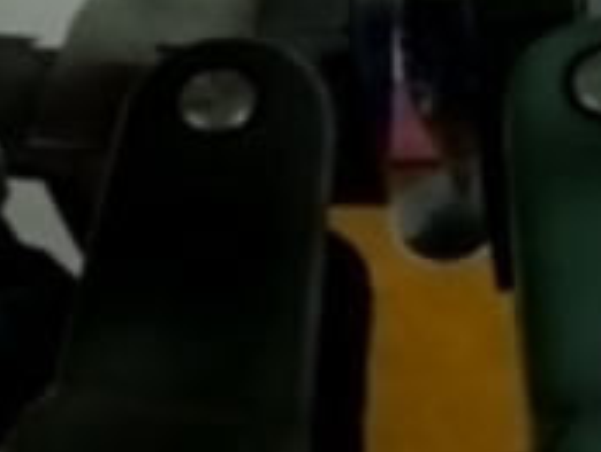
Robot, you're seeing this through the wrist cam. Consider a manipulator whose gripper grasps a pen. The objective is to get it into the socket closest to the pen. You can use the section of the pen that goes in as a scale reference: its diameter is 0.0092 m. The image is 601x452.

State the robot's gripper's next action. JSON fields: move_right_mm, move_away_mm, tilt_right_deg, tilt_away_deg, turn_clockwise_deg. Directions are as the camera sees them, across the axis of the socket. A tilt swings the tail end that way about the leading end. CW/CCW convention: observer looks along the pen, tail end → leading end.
{"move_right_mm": -3.3, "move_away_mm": -1.5, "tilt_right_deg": 0, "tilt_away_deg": 4, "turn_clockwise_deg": 0}
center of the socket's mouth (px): (446,219)
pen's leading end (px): (467,190)
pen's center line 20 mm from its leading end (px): (460,115)

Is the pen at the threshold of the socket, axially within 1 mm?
no
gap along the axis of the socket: 5 mm
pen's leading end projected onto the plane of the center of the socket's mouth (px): (469,207)
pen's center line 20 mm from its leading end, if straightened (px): (459,105)
